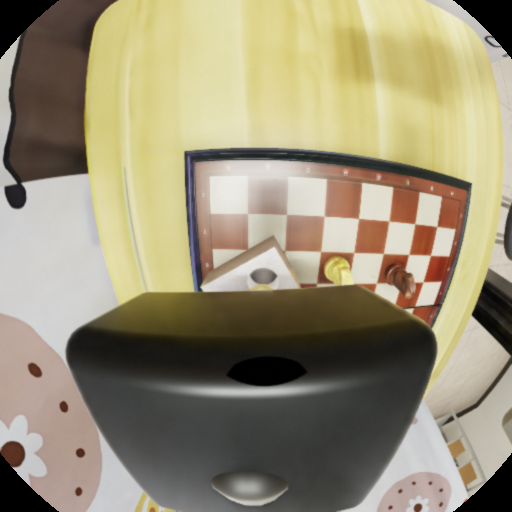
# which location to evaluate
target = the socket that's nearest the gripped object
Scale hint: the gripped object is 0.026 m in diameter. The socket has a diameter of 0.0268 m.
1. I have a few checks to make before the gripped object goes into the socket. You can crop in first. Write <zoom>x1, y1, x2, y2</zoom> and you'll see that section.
<zoom>210, 230, 310, 330</zoom>
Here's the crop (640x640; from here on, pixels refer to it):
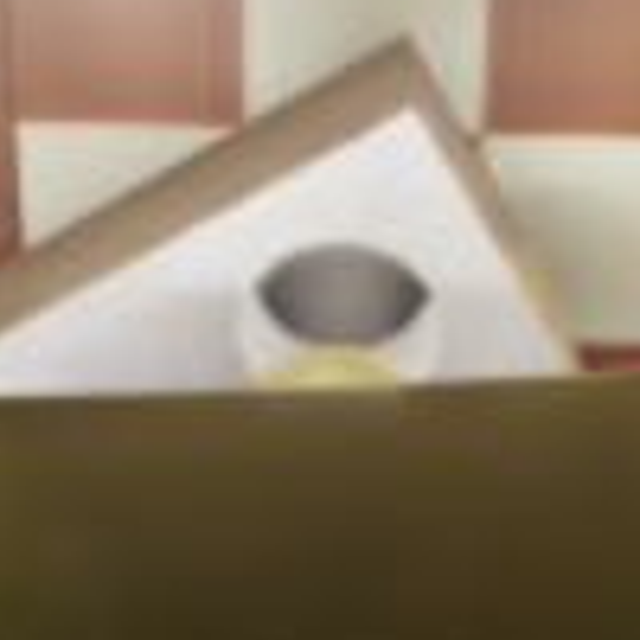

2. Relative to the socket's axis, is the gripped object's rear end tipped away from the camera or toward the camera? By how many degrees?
away, 12 degrees

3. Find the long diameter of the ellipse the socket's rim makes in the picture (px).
203 px

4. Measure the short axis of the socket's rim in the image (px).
178 px

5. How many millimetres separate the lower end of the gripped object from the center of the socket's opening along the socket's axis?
12 mm

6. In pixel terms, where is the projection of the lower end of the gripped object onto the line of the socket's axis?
x=338, y=377

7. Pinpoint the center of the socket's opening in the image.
x=340, y=334

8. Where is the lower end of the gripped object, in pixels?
x=336, y=418

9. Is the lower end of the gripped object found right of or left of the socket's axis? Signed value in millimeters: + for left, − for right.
0

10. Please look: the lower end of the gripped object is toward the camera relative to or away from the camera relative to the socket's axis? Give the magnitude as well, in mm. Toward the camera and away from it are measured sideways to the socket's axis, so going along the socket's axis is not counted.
away, 6 mm

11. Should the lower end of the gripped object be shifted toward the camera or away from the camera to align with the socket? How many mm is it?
toward, 6 mm

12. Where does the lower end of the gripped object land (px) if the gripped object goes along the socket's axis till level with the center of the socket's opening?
x=338, y=373

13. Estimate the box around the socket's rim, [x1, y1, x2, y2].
[239, 242, 441, 421]

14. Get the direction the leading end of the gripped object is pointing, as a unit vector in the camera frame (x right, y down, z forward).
[0.04, -0.54, 0.84]
